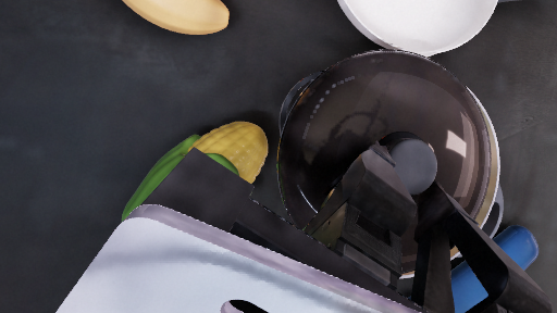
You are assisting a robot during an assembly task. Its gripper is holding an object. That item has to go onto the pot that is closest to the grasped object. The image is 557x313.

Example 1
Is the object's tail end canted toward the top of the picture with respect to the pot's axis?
Yes
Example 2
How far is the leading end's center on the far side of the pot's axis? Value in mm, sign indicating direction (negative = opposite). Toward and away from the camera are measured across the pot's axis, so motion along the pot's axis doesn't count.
-12.7
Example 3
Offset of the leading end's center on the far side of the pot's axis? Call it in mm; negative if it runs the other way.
-12.7
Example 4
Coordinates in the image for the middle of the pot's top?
(408, 170)
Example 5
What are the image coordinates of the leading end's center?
(390, 160)
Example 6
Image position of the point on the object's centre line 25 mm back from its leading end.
(408, 165)
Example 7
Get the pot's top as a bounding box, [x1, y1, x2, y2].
[297, 62, 500, 278]
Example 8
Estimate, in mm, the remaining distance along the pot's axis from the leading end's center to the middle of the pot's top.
3.6 mm
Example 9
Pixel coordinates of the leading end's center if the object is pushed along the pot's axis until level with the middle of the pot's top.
(388, 160)
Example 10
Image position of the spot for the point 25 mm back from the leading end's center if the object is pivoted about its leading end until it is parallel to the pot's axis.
(408, 166)
